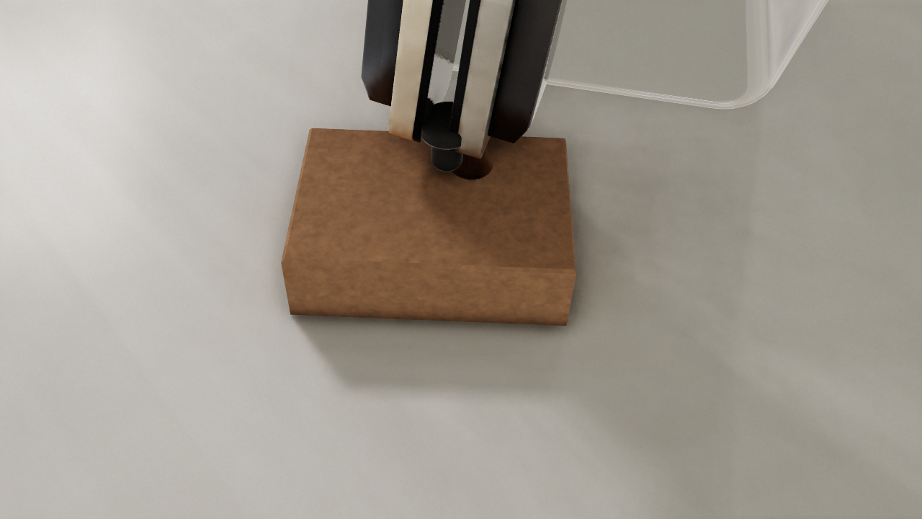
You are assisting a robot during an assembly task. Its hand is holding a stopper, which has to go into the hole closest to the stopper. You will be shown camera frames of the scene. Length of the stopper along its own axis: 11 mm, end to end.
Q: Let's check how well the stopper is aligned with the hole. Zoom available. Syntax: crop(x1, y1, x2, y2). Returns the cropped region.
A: crop(380, 100, 530, 250)
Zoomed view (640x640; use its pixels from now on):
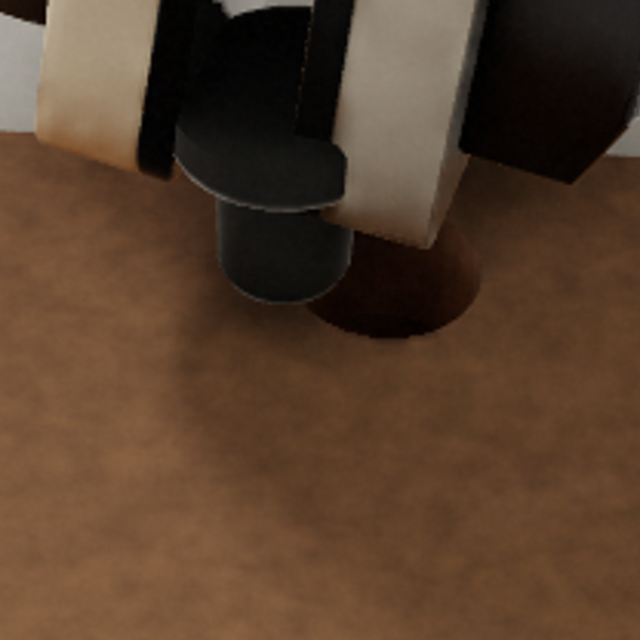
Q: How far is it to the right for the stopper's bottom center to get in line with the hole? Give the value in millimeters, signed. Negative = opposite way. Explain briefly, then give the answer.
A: Bottom at [284, 266], hole at [386, 269]
Gap along the axis ≈ 0.6 mm
Pushed straight in, it lands at [284, 276]
Its miss has a component of 101.6 px to the left
Scale that way ≈ 22.33 px/mm
Offset = 101.6 / 22.33 = 4.5 mm
=> 4.5
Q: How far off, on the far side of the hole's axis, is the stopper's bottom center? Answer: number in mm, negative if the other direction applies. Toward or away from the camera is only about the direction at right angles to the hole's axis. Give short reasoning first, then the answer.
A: Bottom at [284, 266], hole at [386, 269]
Gap along the axis ≈ 0.6 mm
Pushed straight in, it lands at [284, 276]
Its miss has a component of 10.7 px nearer to the camera
Scale that way ≈ 15.08 px/mm
Offset = 10.7 / 15.08 = 0.7 mm
=> -0.7
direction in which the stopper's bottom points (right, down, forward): [-0.02, 0.65, 0.76]
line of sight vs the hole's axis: 48 deg
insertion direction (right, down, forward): [-0.03, 0.67, 0.75]
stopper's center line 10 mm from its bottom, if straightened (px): [288, 92]
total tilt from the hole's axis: 1 deg
